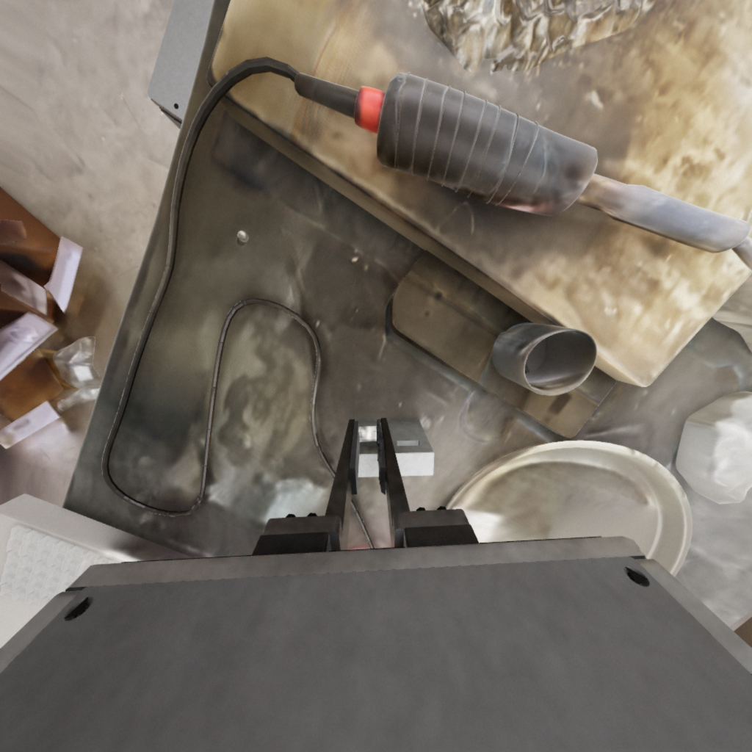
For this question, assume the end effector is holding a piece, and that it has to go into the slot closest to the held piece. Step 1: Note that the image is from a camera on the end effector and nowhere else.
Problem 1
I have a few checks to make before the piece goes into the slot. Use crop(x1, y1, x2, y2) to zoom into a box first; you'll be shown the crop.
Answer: crop(330, 390, 430, 490)
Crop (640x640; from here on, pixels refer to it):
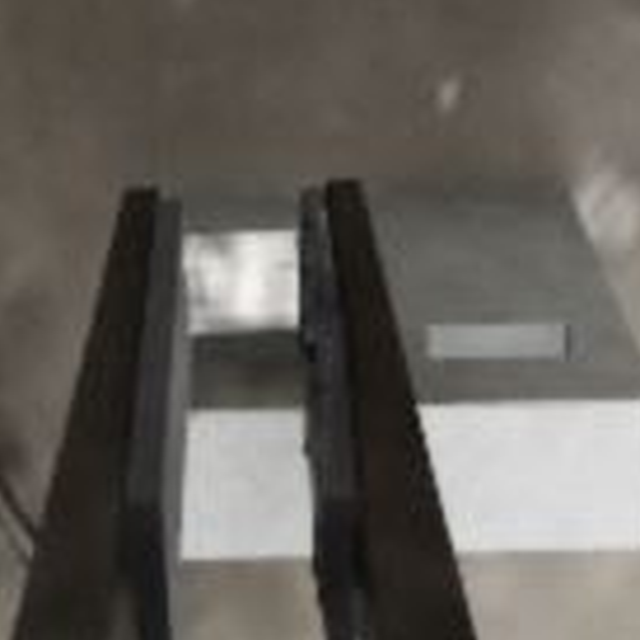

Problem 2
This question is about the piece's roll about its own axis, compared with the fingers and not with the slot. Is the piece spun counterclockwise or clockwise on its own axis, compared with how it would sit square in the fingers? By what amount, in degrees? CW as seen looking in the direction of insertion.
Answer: 0°

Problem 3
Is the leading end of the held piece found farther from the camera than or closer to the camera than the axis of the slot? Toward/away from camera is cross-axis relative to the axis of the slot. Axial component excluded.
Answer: closer

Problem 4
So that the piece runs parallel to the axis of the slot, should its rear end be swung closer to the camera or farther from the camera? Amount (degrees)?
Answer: 22° farther

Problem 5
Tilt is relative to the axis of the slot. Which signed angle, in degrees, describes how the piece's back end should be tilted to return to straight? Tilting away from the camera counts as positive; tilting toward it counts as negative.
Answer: +22°

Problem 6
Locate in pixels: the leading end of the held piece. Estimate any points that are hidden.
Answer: (247, 319)

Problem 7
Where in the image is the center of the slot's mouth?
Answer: (253, 346)

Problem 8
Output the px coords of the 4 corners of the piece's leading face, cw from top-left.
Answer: (181, 306), (313, 300), (315, 332), (180, 338)

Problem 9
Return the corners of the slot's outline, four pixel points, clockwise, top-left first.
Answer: (179, 332), (328, 328), (330, 361), (175, 364)

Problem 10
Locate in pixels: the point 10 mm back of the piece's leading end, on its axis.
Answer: (244, 262)

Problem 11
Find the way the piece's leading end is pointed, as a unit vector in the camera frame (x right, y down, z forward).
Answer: [0.02, 0.81, 0.59]

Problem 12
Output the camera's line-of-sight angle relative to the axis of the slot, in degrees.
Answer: 59

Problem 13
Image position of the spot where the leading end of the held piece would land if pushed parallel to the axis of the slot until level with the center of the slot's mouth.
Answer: (249, 374)
